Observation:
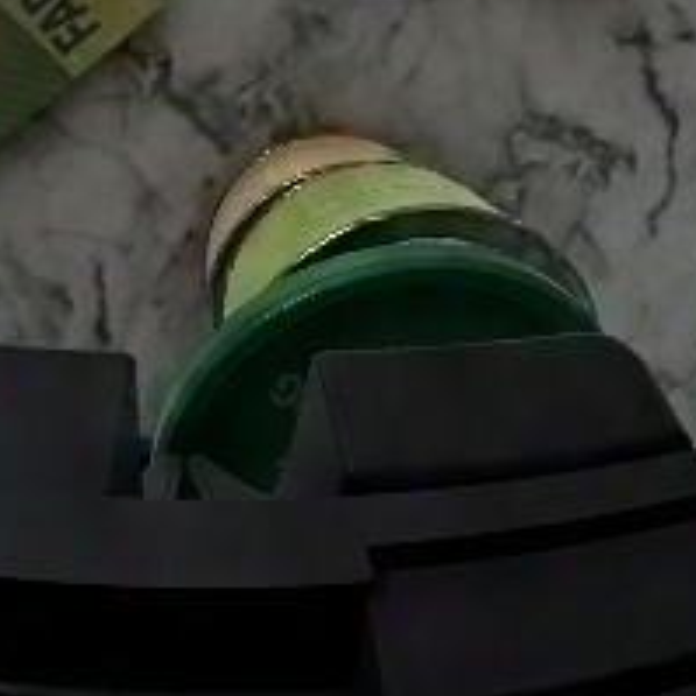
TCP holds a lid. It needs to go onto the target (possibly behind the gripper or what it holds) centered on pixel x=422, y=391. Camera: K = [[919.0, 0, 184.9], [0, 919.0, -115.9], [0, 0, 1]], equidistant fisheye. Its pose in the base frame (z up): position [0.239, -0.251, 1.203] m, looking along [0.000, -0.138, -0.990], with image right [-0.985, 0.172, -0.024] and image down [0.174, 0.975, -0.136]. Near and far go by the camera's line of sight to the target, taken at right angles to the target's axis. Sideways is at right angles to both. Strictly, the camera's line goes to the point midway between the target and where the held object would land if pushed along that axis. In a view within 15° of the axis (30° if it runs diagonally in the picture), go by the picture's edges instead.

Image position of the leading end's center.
[395, 461]

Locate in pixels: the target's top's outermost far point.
[488, 526]

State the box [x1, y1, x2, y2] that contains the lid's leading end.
[152, 242, 616, 634]

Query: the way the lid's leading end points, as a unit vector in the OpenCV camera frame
[0.00, 0.09, 1.00]

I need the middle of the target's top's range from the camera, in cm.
20.9 cm

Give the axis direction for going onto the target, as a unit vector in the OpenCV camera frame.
[0.02, 0.14, 0.99]

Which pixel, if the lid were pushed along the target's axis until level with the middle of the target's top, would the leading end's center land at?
[367, 394]

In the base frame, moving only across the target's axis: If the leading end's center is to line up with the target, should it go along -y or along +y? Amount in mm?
2.2 mm +y

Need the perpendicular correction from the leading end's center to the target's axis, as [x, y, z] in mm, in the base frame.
[-11.8, 2.2, 0.0]

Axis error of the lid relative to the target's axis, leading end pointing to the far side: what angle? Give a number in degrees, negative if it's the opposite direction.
-3

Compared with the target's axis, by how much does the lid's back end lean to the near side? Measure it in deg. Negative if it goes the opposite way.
-3

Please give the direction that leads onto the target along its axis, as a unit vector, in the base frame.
[0.00, 0.00, -1.00]

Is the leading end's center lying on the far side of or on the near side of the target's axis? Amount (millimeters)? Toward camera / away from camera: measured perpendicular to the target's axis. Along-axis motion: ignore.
5.3 mm to the near side

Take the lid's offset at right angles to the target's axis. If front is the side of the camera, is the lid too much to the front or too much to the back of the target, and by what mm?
Too much to the front, 5.3 mm.
